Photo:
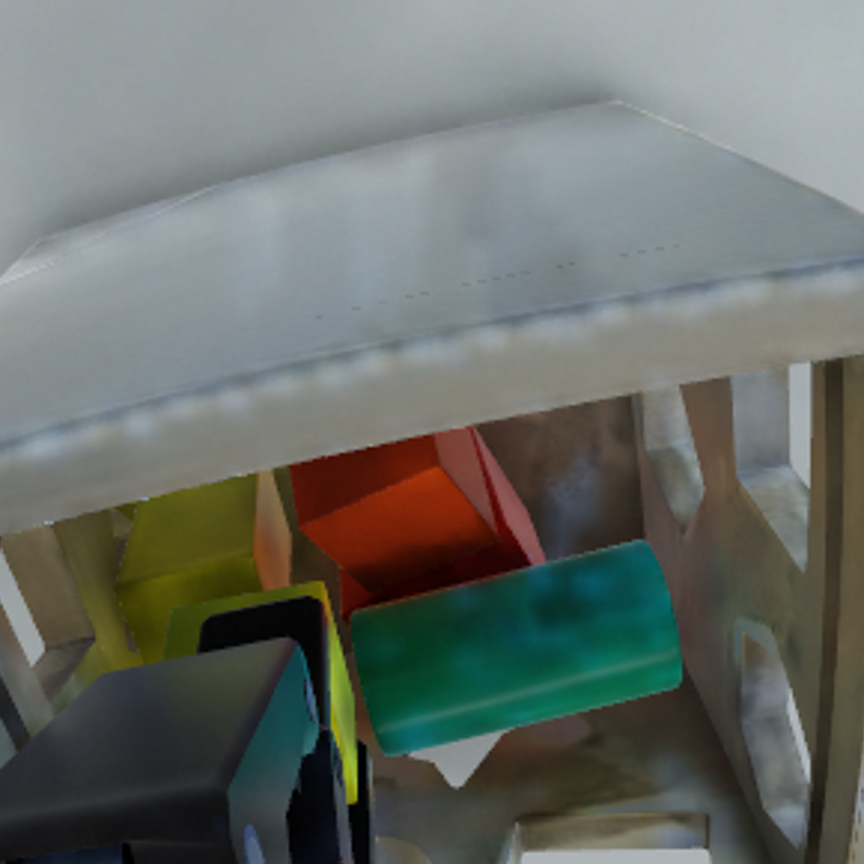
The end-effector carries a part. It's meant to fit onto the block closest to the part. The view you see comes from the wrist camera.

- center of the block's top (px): (202, 631)
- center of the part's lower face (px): (264, 654)
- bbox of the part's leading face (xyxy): [169, 577, 354, 722]
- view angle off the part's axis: 38°
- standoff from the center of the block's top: 10 mm
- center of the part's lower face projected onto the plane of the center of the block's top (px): (266, 624)
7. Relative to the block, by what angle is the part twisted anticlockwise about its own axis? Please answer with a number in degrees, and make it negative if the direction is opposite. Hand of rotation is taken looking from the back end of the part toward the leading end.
-2
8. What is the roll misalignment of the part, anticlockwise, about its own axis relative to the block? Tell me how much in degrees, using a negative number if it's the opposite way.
-2
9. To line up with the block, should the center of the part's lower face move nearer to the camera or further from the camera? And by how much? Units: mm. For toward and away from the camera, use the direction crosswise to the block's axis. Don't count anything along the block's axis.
further, 3 mm
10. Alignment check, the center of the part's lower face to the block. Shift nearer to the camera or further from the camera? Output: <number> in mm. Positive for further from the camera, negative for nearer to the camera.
3
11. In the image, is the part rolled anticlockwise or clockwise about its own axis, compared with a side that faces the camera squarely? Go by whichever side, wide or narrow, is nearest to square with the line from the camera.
anticlockwise
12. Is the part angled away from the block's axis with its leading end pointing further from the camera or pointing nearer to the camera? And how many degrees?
nearer, 3°
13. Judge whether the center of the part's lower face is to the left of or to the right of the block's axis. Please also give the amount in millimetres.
right, 13 mm
